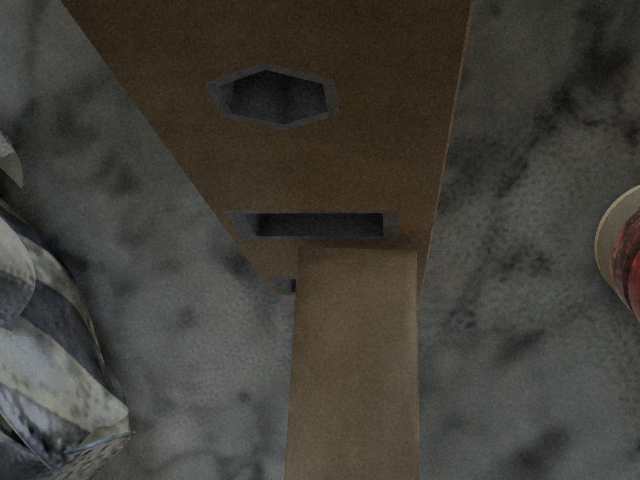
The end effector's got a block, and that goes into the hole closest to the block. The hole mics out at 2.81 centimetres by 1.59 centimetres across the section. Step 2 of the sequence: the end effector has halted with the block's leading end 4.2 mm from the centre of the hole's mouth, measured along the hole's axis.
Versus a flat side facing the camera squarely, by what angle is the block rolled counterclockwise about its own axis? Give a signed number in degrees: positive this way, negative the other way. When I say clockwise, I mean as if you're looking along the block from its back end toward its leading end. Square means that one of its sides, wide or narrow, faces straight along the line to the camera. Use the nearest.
-1
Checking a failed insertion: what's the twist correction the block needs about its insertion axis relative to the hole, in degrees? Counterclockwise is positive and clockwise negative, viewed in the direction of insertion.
4°
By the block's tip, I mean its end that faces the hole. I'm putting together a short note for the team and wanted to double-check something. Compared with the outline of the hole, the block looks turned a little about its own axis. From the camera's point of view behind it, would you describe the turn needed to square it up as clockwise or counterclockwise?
Counterclockwise
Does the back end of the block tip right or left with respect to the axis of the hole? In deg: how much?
1° left
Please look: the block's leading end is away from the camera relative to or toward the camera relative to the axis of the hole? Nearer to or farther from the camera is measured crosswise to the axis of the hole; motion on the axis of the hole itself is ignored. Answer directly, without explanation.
Away
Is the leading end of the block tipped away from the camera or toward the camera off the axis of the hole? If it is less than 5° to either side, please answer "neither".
Away
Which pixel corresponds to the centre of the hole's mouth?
[316, 225]
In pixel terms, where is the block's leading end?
[356, 259]
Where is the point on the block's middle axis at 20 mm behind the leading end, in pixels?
[354, 346]
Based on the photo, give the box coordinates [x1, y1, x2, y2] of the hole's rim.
[242, 213, 383, 236]
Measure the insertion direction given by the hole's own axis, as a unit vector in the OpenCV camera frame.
[0.03, -0.96, 0.28]
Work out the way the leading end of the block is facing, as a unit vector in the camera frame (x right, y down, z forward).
[0.04, -0.91, 0.42]
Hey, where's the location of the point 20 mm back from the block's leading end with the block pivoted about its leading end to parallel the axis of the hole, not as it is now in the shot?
[354, 349]
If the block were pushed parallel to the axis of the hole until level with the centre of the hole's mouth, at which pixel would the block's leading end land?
[356, 242]
